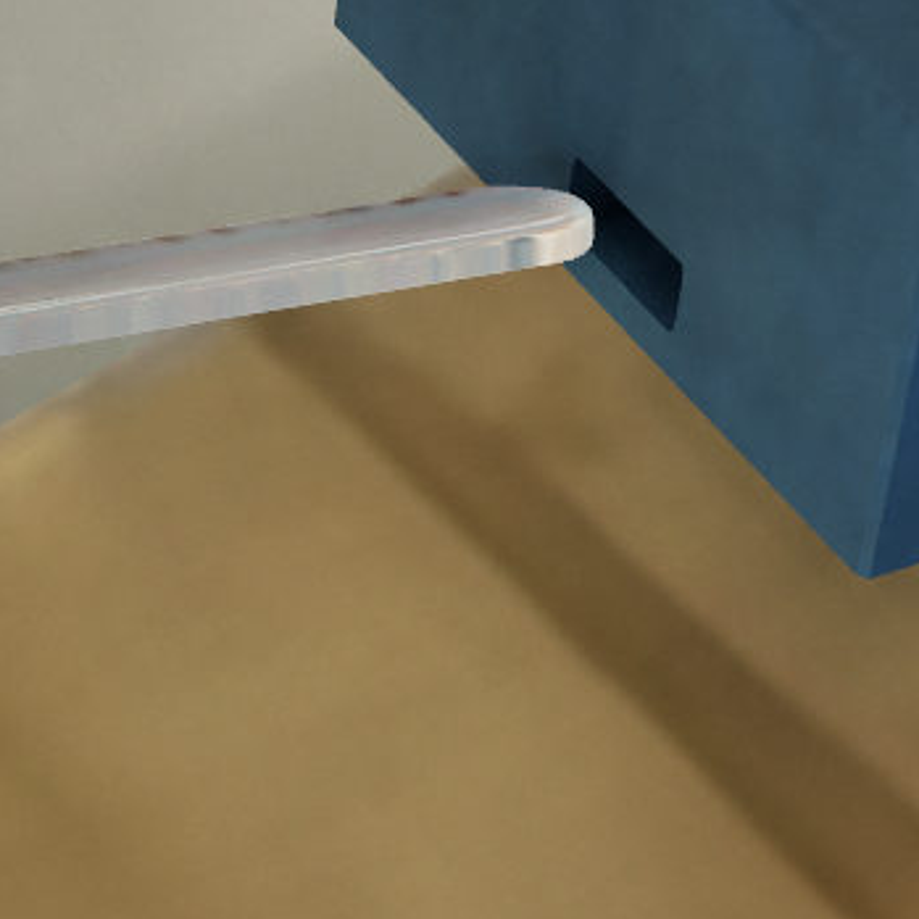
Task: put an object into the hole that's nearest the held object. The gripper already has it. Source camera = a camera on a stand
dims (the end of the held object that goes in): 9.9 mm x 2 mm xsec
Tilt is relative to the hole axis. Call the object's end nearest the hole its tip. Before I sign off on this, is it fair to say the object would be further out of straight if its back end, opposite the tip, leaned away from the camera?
Yes
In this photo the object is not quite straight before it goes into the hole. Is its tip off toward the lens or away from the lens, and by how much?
Toward the lens, 6°
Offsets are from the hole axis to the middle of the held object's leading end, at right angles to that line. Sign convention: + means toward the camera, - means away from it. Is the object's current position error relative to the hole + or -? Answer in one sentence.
The error is -.
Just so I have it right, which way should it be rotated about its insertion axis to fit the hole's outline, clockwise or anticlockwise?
Clockwise
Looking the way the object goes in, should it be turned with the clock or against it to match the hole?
With it
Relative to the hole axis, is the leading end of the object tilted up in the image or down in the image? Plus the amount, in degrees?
4 degrees down
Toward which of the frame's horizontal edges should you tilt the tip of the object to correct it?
Toward the top edge
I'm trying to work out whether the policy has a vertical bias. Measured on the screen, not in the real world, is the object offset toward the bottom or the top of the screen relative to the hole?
Top
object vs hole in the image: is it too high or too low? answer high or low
high
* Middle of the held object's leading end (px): [588, 215]
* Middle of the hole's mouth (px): [623, 244]
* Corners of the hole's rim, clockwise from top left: [574, 153], [684, 266], [672, 336], [563, 222]
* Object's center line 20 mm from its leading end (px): [292, 262]
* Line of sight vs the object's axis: 67 degrees
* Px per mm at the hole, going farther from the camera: 7.8
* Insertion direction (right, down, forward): [0.77, -0.20, 0.60]
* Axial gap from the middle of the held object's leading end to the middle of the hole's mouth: 0.0003 m
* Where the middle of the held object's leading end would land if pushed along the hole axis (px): [592, 214]
